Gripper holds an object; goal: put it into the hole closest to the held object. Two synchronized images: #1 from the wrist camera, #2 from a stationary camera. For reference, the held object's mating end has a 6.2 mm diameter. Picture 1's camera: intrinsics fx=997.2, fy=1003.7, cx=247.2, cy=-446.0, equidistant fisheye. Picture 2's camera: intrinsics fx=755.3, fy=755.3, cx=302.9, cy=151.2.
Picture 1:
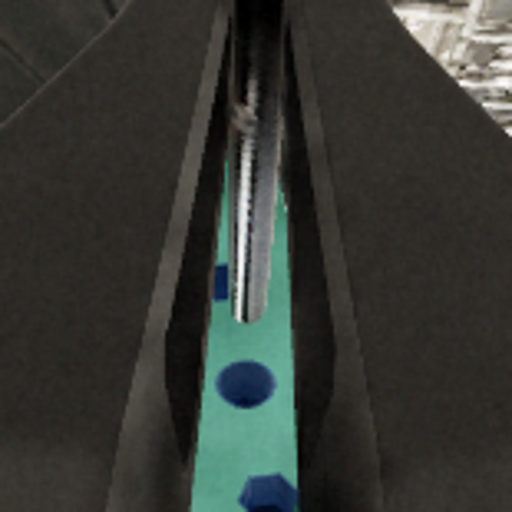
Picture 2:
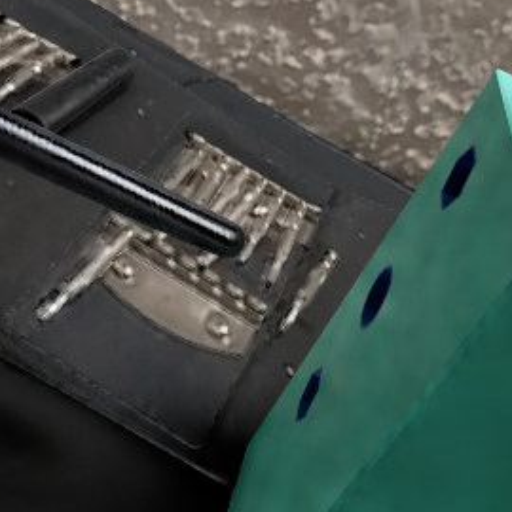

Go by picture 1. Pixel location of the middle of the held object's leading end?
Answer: (247, 316)
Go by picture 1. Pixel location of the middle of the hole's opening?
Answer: (245, 383)
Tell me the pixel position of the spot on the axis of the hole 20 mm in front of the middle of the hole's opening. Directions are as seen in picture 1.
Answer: (247, 330)
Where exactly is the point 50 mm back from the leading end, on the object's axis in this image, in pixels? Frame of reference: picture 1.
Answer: (255, 114)
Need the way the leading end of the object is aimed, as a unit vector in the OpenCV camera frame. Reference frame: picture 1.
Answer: [-0.02, 0.97, 0.25]
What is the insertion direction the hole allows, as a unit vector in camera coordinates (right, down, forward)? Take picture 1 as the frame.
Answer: [-0.01, 0.96, 0.27]
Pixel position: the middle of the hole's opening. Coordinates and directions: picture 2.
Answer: (376, 296)
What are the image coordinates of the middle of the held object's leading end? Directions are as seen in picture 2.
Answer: (244, 247)
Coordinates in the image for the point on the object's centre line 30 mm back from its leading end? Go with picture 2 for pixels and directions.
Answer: (55, 159)
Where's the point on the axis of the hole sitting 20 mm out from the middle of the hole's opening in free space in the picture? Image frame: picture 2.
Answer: (253, 238)
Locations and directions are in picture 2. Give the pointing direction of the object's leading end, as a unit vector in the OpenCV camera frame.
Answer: [0.90, 0.43, 0.07]
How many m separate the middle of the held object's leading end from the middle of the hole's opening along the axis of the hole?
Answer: 0.020 m
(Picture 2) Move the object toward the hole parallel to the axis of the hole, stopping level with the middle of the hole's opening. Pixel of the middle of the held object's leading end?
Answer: (368, 306)
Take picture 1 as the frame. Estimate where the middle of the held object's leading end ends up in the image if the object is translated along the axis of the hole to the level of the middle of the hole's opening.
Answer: (245, 372)
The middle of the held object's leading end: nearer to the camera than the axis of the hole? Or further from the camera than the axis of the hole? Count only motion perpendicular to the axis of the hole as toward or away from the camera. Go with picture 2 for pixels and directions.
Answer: Further
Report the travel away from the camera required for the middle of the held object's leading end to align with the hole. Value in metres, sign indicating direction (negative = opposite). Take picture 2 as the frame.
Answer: -0.002
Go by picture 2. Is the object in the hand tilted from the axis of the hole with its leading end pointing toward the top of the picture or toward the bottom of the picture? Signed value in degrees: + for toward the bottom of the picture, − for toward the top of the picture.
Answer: 0
